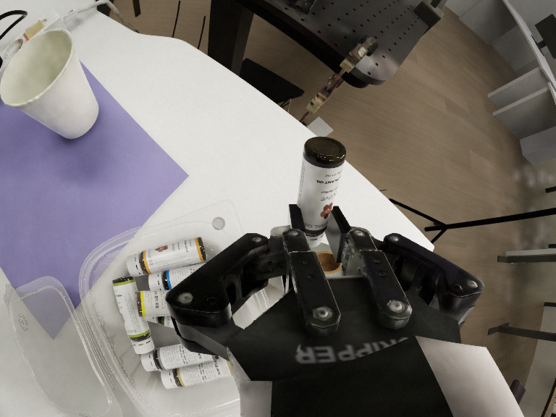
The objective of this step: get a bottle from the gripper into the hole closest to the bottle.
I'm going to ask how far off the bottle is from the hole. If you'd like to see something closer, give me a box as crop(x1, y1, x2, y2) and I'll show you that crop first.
crop(190, 120, 410, 340)
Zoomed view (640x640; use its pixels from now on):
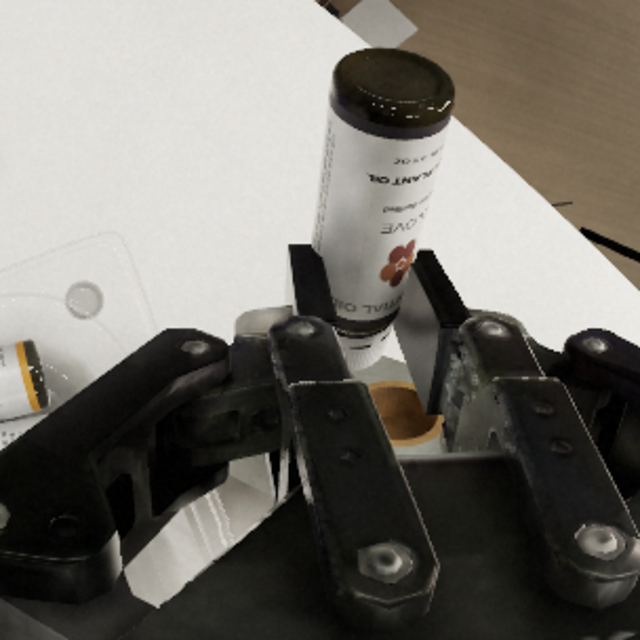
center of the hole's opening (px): (395, 412)
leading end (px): (345, 339)
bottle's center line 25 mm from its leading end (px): (358, 272)
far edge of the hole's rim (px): (395, 386)
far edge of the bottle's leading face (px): (349, 308)
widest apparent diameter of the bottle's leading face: 82 px
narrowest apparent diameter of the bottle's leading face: 64 px
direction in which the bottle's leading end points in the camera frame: [-0.04, 0.70, 0.71]
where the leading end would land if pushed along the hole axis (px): (342, 421)
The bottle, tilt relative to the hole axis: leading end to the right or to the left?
left
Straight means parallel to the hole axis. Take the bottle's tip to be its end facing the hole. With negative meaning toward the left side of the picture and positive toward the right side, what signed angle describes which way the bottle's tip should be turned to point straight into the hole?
+7°
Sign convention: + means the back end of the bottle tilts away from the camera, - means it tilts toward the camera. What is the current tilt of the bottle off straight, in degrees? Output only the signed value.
-18
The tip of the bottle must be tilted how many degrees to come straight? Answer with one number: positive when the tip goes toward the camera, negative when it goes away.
+18°
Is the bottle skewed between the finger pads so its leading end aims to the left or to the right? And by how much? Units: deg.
0°
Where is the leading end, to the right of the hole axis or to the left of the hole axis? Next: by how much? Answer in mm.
14.8 mm left
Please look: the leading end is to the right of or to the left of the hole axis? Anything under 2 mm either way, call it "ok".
left
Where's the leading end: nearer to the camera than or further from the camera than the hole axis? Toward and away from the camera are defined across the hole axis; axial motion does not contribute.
nearer
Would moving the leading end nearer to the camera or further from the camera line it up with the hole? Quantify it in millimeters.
5.4 mm further
